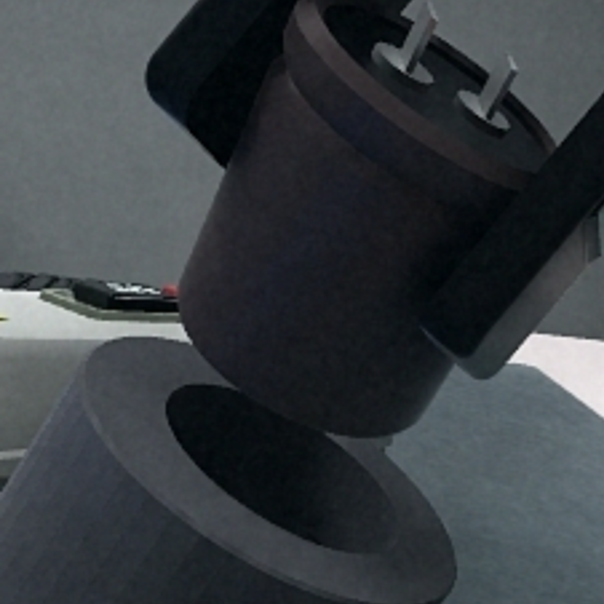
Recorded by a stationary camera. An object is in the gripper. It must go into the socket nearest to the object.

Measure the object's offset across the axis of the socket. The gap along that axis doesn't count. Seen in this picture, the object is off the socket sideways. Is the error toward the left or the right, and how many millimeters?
Toward the left, 7 mm

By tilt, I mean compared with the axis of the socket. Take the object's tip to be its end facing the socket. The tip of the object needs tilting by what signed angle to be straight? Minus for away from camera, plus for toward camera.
+12°

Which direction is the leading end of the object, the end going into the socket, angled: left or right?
right
